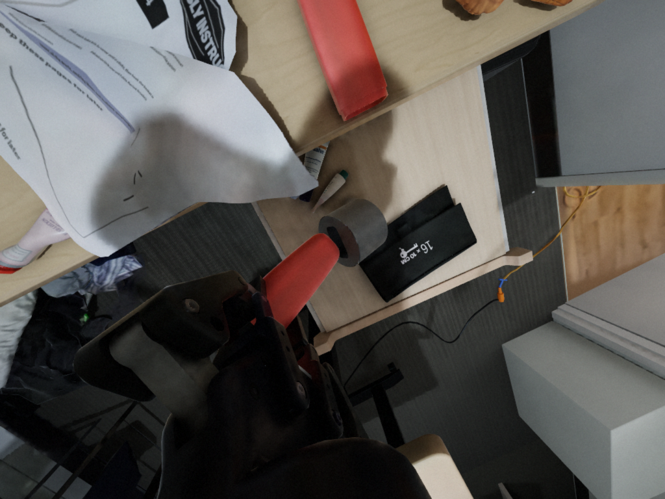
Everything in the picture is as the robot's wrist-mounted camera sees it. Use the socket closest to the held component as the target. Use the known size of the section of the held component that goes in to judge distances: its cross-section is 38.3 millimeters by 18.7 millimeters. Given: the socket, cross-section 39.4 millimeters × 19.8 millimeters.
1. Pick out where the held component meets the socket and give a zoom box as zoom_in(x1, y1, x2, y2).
zoom_in(160, 150, 350, 340)
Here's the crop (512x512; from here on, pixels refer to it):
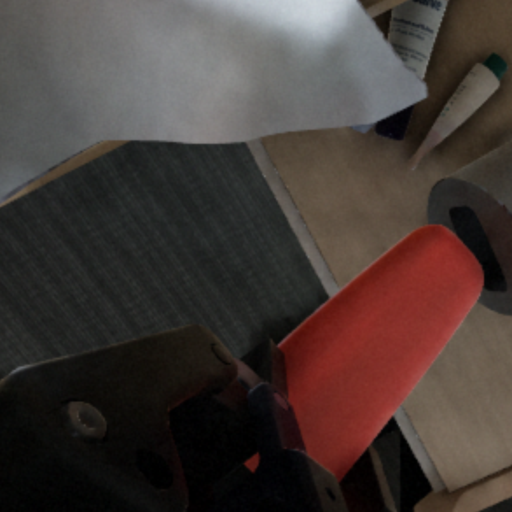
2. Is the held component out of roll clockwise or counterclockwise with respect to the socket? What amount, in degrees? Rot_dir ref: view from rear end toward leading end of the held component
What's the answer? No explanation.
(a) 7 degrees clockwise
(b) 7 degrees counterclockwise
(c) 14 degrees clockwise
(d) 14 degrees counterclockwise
d
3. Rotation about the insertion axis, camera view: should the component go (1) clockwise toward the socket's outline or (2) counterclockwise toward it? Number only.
1
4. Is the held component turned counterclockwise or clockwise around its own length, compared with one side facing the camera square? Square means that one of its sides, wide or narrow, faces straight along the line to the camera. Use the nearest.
Clockwise
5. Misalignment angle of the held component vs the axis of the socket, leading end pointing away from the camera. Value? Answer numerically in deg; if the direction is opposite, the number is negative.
1
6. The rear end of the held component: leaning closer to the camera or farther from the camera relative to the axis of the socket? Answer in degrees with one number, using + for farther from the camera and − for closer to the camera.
-1
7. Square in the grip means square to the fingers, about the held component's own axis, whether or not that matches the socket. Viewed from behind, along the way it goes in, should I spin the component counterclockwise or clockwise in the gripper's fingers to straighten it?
clockwise
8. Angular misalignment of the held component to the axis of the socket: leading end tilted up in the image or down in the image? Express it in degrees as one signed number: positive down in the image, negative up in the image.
-12
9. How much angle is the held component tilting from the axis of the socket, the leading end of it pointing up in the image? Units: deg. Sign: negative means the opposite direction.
12
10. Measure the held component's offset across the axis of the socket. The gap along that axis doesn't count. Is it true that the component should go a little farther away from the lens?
Yes
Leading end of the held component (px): (459, 246)
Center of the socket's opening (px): (478, 250)
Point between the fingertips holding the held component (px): (299, 415)
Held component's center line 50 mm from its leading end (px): (376, 337)
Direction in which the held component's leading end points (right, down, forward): [0.58, -0.65, 0.49]
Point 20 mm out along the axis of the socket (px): (441, 274)
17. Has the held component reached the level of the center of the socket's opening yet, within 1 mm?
No
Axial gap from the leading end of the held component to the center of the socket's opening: 8 mm
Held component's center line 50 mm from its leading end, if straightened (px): (356, 314)
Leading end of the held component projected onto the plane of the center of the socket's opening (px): (473, 237)
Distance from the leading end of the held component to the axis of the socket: 6 mm
